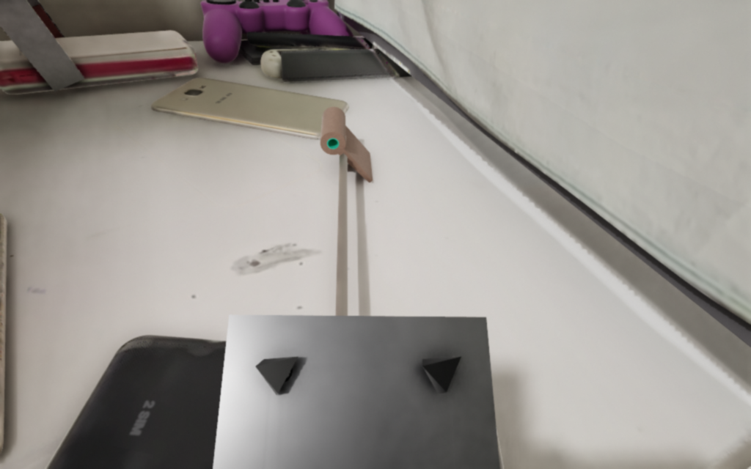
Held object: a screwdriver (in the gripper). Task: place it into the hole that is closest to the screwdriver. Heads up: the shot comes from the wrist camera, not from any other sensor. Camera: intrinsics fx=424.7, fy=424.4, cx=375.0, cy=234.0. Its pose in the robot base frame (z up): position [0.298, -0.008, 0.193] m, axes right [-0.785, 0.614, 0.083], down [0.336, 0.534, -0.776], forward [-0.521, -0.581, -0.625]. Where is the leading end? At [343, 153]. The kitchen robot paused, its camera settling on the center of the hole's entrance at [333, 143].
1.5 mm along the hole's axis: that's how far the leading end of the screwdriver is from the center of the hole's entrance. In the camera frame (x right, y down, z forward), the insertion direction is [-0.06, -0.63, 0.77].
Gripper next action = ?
Shift the screwdriver 7 mm left and 6 mm closer to the camera. Then push it straight in.

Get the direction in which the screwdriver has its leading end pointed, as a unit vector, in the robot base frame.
[-0.57, -0.82, 0.00]

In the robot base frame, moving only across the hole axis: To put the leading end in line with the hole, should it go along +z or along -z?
+z

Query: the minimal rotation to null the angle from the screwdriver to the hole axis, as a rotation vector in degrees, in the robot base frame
[0, 0, 0]

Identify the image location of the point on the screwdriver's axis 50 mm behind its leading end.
[342, 198]

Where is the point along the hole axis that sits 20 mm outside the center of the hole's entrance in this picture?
[332, 159]

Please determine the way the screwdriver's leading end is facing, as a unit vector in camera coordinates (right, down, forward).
[-0.05, -0.63, 0.77]

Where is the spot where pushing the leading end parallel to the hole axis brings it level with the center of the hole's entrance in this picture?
[343, 152]

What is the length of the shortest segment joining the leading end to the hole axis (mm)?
9 mm

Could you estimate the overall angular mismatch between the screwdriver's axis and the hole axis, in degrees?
0 degrees
